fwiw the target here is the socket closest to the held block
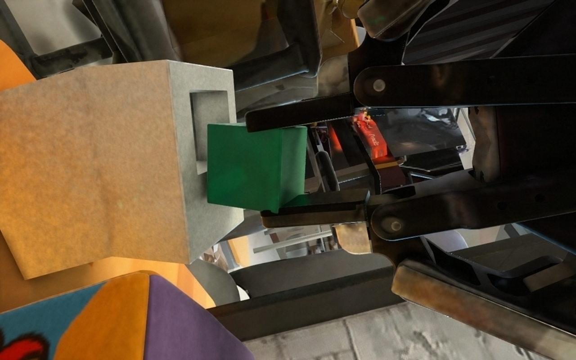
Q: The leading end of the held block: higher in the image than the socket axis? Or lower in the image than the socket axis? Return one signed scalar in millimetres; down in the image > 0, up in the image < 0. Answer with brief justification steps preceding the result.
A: Leading end at [226, 160], socket at [213, 129]
Gap along the axis ≈ 4.7 mm
Pushed straight in, it lands at [216, 159]
Its miss has a component of 30.4 px down in the image
Scale that way ≈ 2.47 px/mm
Offset = 30.4 / 2.47 = 12.3 mm
Final answer: 12.3

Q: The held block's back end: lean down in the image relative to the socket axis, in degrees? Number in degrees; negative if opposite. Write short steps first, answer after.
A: Leading end at [226, 160]
20 mm back along its center line: [271, 164]
If it were straight, that would be at [272, 160]
The difference has a component of 4.0 px down in the image
At about 2.58 px/mm, that's 4.0 / 2.58 = 1.6 mm
Its back end leans asin(1.6 / 20) = 5° that way, so its leading end points up in the image
Final answer: 5

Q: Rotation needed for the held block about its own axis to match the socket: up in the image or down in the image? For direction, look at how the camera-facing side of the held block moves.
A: Down

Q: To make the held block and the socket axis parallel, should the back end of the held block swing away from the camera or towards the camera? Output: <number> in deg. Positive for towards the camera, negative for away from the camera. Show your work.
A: Leading end at [226, 160]
20 mm back along its center line: [271, 164]
If it were straight, that would be at [272, 160]
The difference has a component of 1.0 px towards the camera
At about 0.87 px/mm, that's 1.0 / 0.87 = 1.1 mm
Its back end leans asin(1.1 / 20) = 3° that way, so its leading end points away from the camera
Final answer: -3

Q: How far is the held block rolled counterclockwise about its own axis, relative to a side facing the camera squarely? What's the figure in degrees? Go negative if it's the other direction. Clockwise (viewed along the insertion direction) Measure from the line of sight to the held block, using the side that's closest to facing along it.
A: 9

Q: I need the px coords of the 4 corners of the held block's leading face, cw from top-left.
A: [206, 123], [243, 122], [242, 189], [206, 203]

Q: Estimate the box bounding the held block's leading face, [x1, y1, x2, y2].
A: [206, 122, 243, 203]

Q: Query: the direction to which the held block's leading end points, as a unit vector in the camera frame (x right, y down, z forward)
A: [-0.94, -0.10, 0.33]
